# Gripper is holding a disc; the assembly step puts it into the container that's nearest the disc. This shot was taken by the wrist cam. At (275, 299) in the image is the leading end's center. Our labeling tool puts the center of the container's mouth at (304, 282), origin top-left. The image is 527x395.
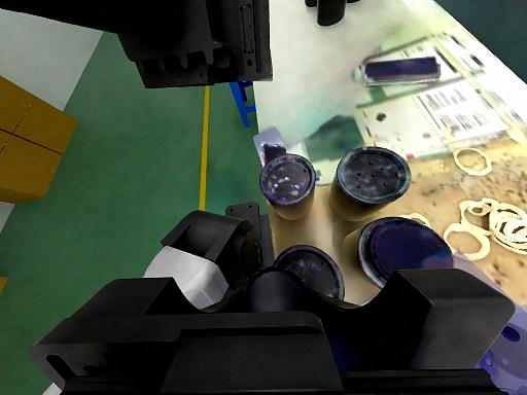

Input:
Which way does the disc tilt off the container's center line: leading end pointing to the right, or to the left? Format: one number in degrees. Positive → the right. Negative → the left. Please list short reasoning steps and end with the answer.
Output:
Leading end at (275, 299)
10 mm back along its center line: (276, 302)
If it were straight, that would be at (273, 302)
The difference has a component of 2.5 px to the right
At about 1.11 px/mm, that's 2.5 / 1.11 = 2.3 mm
Its tail end leans asin(2.3 / 10) = 13° that way, so its leading end points to the left
Answer: -13

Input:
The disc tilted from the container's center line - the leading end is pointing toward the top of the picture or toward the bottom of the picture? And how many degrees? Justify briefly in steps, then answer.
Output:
Leading end at (275, 299)
10 mm back along its center line: (276, 302)
If it were straight, that would be at (273, 302)
The difference has a component of 0.3 px toward the top of the picture
At about 1.32 px/mm, that's 0.3 / 1.32 = 0.2 mm
Its tail end leans asin(0.2 / 10) = 1° that way, so its leading end points toward the bottom of the picture
Answer: Down, 1 deg

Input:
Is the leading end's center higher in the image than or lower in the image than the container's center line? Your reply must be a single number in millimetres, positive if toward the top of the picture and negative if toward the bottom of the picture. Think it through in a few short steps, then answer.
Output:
Leading end at (275, 299), container at (304, 282)
Gap along the axis ≈ 10.0 mm
Pushed straight in, it lands at (277, 297)
Its miss has a component of 16.3 px toward the bottom of the picture
Scale that way ≈ 1.14 px/mm
Offset = 16.3 / 1.14 = 14.3 mm
Answer: -14.3
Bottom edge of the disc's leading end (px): (276, 338)
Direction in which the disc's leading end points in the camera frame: [0.04, 0.37, 0.93]
